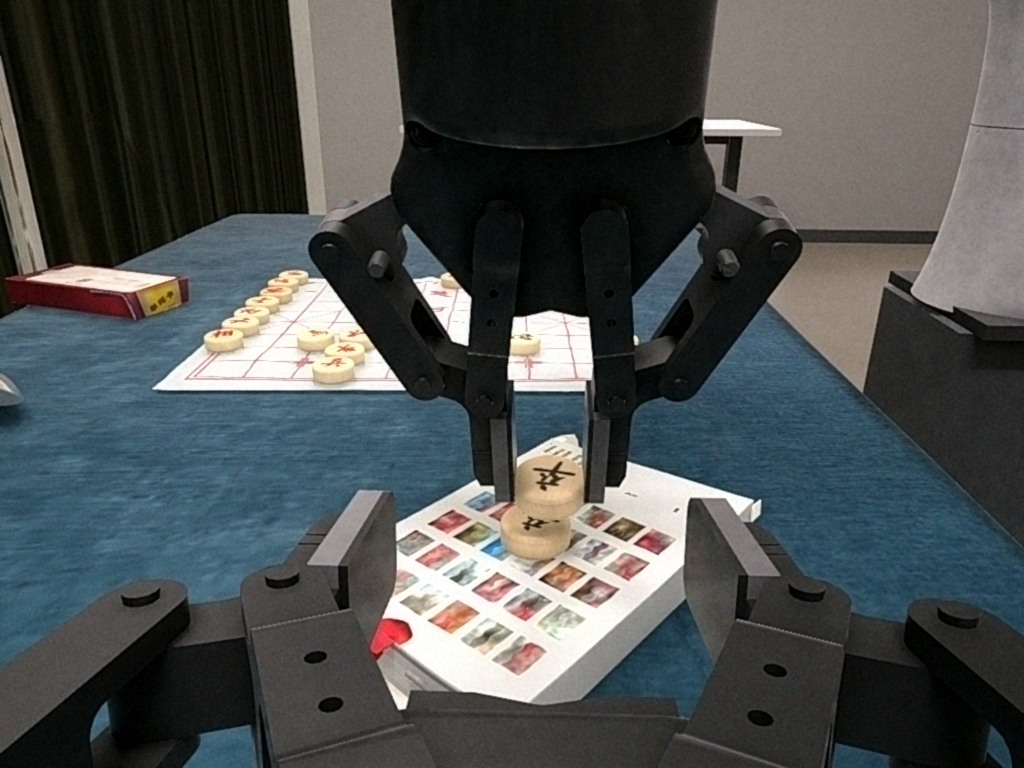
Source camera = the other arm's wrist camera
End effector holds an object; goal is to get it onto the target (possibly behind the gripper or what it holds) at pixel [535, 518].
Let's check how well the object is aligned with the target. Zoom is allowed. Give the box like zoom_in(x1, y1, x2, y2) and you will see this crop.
zoom_in(430, 460, 620, 650)
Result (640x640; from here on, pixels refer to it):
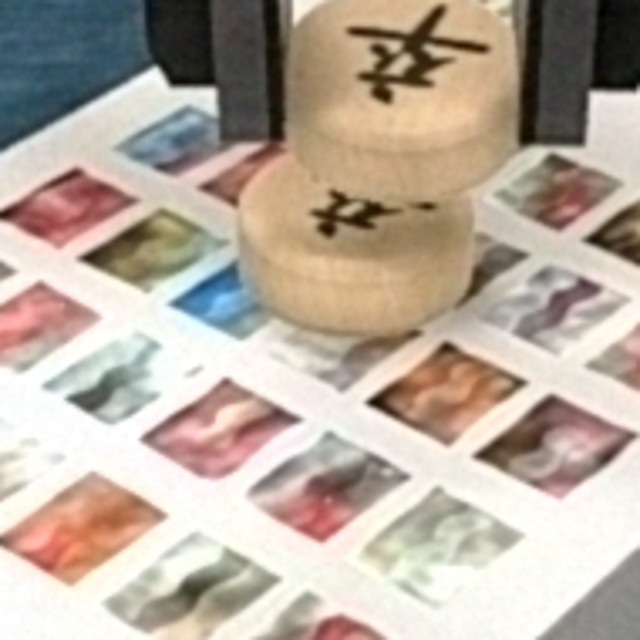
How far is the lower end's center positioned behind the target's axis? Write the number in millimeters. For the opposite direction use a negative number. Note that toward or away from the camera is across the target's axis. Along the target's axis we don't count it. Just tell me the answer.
-4.1
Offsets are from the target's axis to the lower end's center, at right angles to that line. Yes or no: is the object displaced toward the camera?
Yes
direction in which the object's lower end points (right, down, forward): [0.02, 0.84, 0.54]
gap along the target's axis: 11.4 mm
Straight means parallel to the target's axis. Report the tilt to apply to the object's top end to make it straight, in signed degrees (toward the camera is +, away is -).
-10°
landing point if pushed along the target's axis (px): [398, 220]
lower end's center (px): [401, 126]
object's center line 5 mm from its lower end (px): [401, 89]
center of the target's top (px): [356, 197]
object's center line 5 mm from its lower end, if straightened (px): [402, 84]
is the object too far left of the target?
no
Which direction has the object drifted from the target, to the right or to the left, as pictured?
It has drifted to the right.
